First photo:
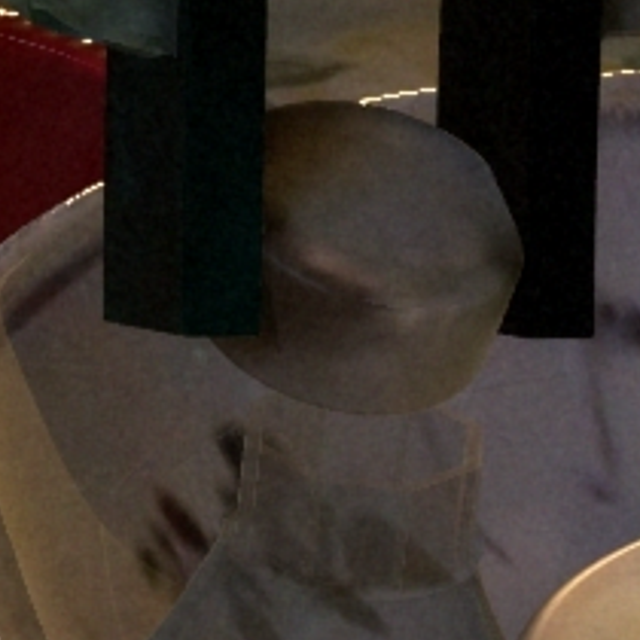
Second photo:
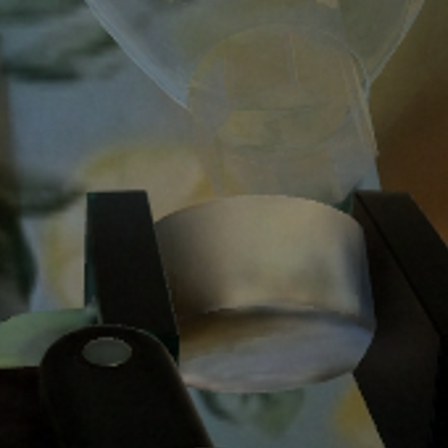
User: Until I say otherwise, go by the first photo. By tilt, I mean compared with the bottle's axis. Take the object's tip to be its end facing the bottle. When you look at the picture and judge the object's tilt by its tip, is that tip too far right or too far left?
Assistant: The tip is too far left.
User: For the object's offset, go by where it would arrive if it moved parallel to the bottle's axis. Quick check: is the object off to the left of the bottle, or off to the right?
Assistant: It's off to the left.
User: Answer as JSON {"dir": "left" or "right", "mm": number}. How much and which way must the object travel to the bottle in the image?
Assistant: {"dir": "right", "mm": 4}
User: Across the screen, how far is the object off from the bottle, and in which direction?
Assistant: 4 mm to the left
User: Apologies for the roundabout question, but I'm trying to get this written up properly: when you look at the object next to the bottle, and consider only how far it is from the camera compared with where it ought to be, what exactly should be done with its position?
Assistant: Move it farther from the camera
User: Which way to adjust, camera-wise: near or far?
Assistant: Far.
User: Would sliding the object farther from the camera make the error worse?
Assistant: No
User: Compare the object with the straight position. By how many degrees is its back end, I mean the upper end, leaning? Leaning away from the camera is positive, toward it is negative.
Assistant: -15.9°
